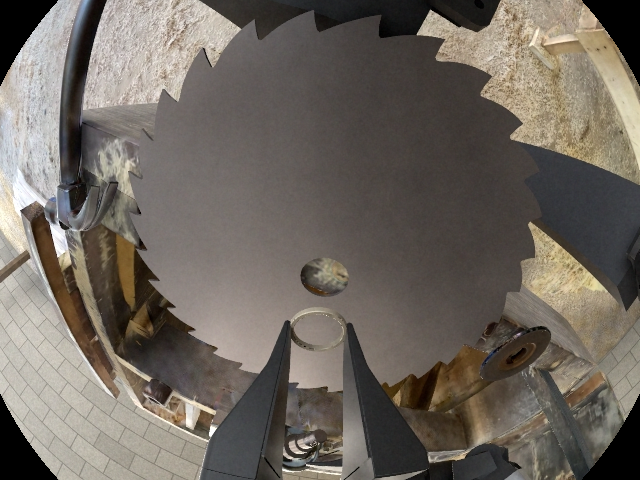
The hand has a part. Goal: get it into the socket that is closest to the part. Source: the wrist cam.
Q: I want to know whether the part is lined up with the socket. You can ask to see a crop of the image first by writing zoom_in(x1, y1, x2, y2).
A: zoom_in(250, 240, 390, 380)
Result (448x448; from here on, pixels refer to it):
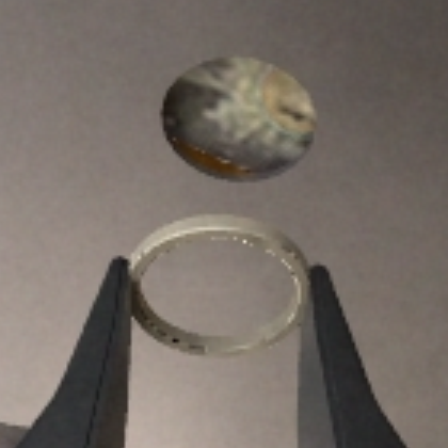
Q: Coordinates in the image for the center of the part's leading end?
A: (218, 284)
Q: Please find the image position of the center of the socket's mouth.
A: (238, 123)
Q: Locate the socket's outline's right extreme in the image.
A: (316, 133)
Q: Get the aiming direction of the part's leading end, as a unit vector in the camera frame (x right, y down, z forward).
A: [0.00, -0.40, 0.92]
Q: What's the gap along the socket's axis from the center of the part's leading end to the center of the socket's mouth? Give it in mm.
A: 36.5 mm
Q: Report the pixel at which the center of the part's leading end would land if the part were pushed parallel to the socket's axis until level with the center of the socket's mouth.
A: (238, 148)
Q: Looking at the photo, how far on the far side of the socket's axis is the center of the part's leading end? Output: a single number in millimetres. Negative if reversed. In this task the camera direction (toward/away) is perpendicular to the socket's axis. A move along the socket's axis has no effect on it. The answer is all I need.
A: 6.2
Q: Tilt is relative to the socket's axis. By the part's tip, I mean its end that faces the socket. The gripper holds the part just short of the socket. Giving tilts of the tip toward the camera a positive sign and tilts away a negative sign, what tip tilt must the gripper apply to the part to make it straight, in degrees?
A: +5.0°
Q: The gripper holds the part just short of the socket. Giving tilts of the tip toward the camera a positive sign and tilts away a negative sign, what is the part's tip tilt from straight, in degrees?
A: -5.0°
